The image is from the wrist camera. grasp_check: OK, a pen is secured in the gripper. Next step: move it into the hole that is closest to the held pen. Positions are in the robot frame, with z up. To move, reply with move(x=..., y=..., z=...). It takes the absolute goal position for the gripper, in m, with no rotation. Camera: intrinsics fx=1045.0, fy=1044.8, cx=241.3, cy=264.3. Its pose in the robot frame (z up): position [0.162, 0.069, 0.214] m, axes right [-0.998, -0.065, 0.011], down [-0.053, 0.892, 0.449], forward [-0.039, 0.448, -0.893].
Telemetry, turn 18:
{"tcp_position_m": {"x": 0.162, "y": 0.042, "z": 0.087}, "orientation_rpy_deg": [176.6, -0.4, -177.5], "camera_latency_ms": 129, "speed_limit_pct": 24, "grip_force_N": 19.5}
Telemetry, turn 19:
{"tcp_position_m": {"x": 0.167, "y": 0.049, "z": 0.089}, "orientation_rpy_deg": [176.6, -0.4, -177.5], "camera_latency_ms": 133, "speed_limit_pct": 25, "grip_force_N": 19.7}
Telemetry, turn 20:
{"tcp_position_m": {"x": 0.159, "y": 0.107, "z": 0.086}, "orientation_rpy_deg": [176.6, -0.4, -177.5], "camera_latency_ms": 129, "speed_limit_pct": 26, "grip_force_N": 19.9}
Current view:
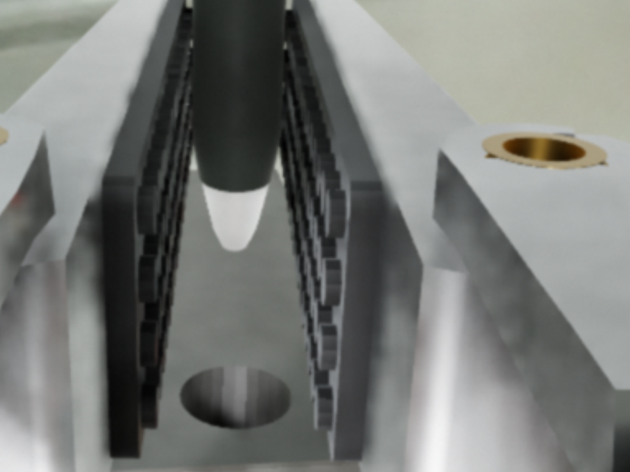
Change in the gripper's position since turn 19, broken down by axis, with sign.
{"x": -0.008, "y": 0.058, "z": -0.003}
